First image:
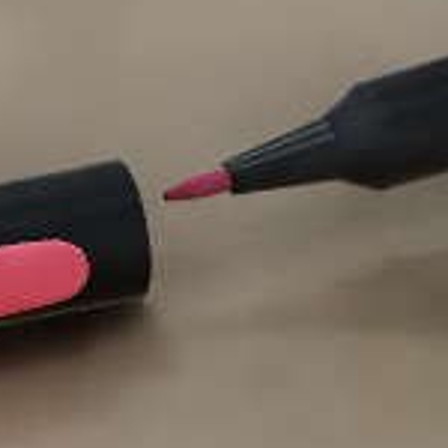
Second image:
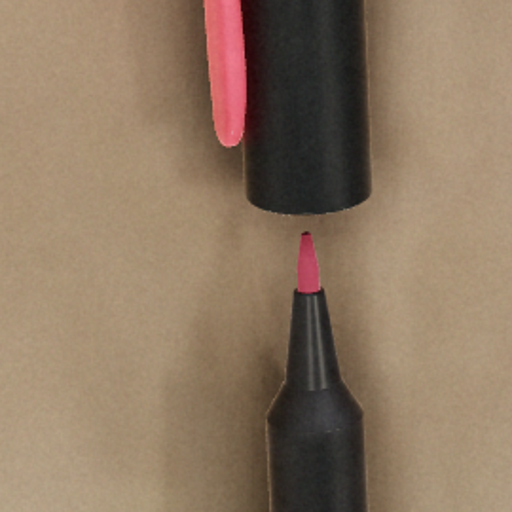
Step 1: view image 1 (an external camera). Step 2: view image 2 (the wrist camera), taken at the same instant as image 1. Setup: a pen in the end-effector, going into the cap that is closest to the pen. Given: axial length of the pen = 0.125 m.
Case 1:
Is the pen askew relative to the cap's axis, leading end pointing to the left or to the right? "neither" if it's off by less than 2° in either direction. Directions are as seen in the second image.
neither
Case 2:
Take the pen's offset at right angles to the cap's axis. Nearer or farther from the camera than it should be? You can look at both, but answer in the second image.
nearer
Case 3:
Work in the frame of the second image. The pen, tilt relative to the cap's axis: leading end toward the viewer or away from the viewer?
Away
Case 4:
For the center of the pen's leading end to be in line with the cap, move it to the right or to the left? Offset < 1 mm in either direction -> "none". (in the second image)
none
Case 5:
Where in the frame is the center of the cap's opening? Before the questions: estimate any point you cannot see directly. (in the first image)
(131, 228)
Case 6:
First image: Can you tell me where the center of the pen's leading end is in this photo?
(162, 197)
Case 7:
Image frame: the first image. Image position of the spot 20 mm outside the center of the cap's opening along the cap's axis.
(379, 177)
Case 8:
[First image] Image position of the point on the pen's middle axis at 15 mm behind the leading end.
(350, 142)
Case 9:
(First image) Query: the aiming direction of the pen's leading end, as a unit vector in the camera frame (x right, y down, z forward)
[-0.96, 0.28, -0.03]
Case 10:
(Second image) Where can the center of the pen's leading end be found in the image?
(305, 231)
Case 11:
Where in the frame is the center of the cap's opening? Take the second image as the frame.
(308, 193)
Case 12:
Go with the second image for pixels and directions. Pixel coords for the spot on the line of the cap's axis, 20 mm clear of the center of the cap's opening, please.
(318, 405)
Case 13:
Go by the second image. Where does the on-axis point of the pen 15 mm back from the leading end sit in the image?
(314, 399)
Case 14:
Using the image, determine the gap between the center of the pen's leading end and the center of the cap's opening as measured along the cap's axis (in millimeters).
2.4
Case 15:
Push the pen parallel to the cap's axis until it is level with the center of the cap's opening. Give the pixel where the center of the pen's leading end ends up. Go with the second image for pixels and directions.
(304, 204)
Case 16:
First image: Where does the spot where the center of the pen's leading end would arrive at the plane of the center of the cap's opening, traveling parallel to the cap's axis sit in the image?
(132, 203)
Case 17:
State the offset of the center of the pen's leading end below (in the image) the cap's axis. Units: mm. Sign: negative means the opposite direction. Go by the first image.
-1.8
